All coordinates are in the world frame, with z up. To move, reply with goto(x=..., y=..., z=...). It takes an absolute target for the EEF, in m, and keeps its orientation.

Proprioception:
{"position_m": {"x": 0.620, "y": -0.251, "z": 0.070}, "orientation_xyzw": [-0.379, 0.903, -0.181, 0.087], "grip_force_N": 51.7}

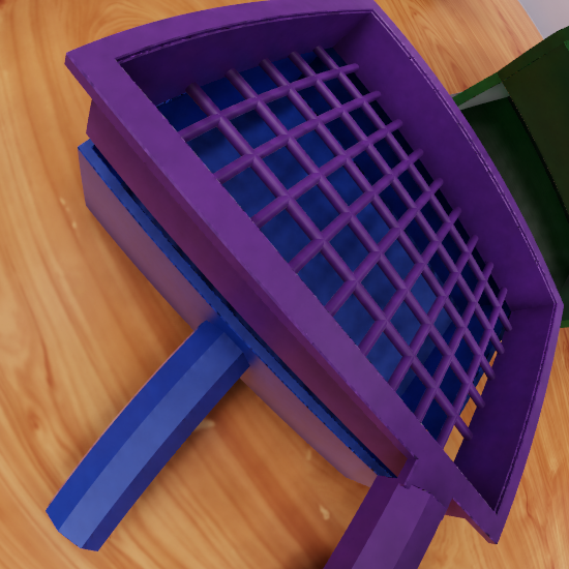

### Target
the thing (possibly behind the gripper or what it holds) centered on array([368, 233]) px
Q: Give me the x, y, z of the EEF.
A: {"x": 0.620, "y": -0.251, "z": 0.070}
